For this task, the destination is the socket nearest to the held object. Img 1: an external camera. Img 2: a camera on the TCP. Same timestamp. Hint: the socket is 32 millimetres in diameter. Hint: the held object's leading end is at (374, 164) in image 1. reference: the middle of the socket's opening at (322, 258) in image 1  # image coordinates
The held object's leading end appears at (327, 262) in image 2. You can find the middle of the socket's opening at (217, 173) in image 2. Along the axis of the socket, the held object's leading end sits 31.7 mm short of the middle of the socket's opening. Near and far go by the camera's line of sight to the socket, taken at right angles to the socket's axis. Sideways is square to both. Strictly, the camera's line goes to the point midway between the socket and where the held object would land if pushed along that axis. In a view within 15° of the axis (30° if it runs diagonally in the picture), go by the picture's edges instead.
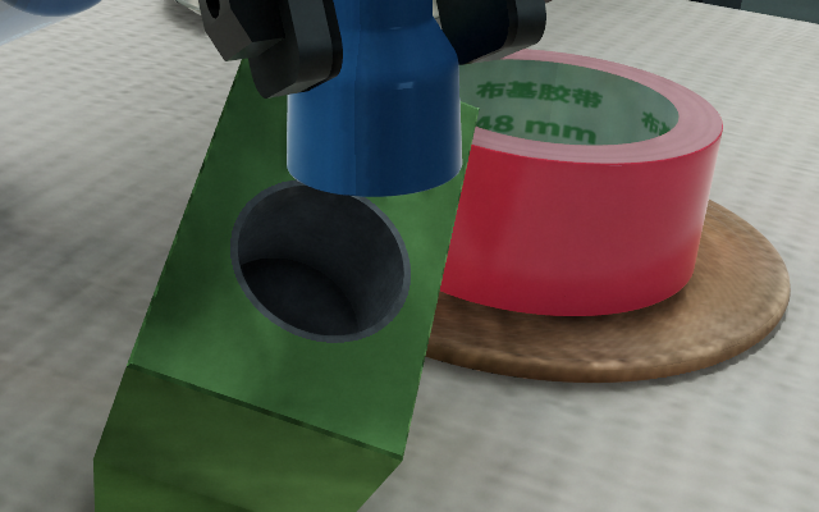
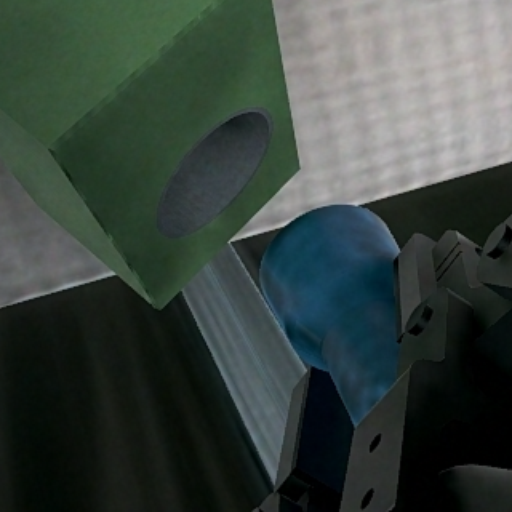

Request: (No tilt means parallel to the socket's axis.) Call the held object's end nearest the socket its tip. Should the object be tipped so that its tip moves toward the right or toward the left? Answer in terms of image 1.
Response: Its tip should move toward the left.

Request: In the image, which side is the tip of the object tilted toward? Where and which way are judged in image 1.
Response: Right

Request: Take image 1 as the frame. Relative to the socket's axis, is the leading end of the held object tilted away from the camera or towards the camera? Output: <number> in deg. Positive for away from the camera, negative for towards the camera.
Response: -27
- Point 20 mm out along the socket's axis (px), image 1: (354, 201)
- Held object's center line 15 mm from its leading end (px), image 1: (373, 77)
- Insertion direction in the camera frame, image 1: [-0.33, 0.49, 0.81]
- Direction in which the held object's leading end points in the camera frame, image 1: [0.00, 0.91, 0.42]
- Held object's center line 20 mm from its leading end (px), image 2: (359, 322)
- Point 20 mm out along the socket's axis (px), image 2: (285, 228)
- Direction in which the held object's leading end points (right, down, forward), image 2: [-0.38, -0.52, 0.76]
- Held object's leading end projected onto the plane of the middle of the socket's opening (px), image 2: (216, 173)
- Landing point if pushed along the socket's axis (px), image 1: (321, 258)

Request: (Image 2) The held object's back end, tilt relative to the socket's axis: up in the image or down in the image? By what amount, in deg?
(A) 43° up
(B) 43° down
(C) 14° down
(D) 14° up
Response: C

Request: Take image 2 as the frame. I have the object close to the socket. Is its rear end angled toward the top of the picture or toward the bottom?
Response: Bottom
